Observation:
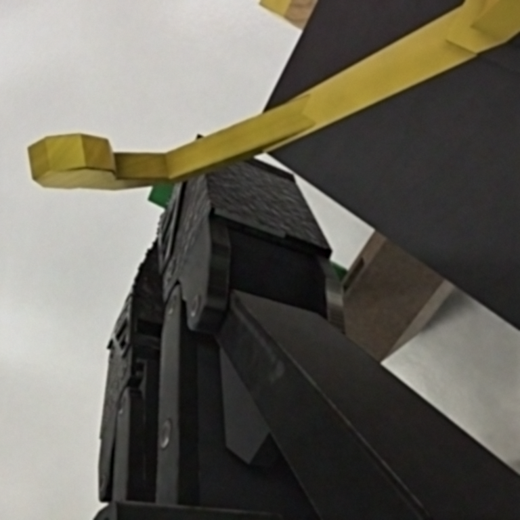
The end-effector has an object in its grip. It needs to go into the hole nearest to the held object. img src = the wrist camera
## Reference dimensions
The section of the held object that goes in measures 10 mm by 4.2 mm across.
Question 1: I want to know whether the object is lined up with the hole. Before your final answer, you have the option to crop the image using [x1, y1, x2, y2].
[280, 210, 380, 310]
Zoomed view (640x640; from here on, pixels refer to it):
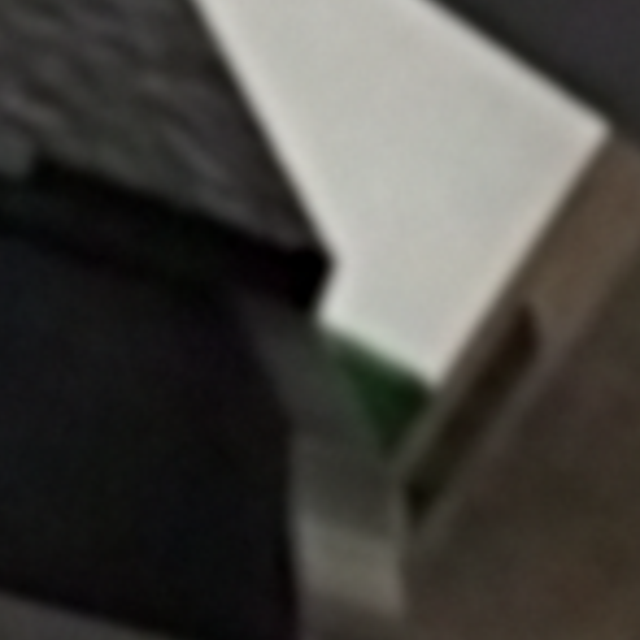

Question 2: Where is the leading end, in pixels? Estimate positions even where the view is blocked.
(390, 453)

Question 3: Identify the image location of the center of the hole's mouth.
(468, 419)

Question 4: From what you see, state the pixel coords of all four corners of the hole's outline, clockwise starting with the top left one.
(529, 292), (545, 346), (407, 548), (397, 486)

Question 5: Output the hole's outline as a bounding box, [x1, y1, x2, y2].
[397, 292, 545, 548]

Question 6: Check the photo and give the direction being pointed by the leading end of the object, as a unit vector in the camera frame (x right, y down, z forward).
[0.89, 0.45, 0.09]

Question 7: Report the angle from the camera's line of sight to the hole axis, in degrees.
74°

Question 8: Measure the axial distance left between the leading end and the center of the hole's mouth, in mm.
1.6 mm

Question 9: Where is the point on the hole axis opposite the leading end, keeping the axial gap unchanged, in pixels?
(444, 406)

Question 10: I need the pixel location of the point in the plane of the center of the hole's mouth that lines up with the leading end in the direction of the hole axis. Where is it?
(414, 466)

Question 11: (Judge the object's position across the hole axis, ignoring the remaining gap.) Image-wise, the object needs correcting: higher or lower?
Higher

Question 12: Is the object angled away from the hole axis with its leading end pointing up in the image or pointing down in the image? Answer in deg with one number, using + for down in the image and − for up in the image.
-1

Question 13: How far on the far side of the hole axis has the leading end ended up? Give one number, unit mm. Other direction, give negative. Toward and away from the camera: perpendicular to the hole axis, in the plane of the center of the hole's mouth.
5.1

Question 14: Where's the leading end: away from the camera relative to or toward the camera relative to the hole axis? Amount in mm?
Away, 5.1 mm

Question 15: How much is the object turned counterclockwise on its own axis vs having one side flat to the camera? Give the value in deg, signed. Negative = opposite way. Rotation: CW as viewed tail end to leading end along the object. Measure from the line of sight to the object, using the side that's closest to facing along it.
-24
